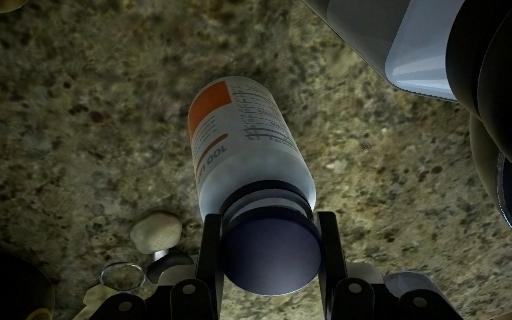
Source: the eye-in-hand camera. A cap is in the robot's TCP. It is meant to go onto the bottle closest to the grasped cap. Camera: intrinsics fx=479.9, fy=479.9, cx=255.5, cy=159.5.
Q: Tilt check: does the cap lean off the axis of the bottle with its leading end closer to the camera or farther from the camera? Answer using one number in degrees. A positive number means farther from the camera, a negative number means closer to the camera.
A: +5.8
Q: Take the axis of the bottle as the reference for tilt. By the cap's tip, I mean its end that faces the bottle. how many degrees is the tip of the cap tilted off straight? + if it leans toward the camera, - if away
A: -5.8°
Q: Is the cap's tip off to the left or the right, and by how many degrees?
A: The right, 10.1°
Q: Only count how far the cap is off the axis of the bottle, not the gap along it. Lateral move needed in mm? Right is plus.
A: 0.6 mm
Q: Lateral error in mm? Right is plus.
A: -0.6 mm
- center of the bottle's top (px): (269, 238)
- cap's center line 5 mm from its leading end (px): (271, 256)
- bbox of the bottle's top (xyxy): [227, 204, 311, 270]
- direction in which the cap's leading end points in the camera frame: [0.01, -0.50, 0.86]
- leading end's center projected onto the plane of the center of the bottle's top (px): (268, 239)
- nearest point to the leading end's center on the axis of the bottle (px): (272, 246)
